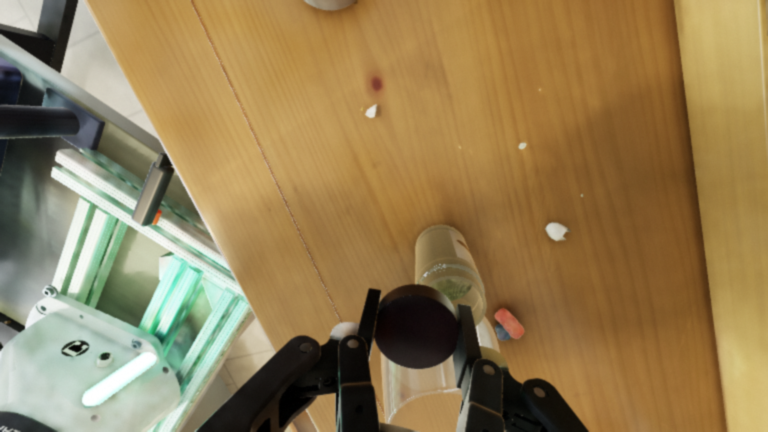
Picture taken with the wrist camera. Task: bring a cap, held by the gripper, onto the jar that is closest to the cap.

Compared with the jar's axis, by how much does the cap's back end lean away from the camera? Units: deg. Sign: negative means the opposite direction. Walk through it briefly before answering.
If it were straight, the cap would be seen about 36° from end-on
It's seen about 35° from end-on
Its back end leans 36 - 35 = 1° nearer to the camera, so its leading end points further from the camera
=> -1
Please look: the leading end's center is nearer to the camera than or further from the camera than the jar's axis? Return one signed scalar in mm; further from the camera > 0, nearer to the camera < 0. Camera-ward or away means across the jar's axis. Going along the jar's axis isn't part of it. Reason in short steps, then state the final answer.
Leading end at (415, 320), jar at (451, 306)
Gap along the axis ≈ 9.7 mm
Pushed straight on, it lands at (415, 309)
Its miss has a component of 1.6 px further from the camera
Scale that way ≈ 1.52 px/mm
Offset = 1.6 / 1.52 = 1.1 mm
=> 1.1
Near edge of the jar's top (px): (449, 275)
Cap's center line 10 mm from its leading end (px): (415, 331)
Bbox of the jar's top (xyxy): [418, 276, 485, 334]
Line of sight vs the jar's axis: 34°
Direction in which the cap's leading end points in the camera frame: [0.10, -0.27, 0.96]
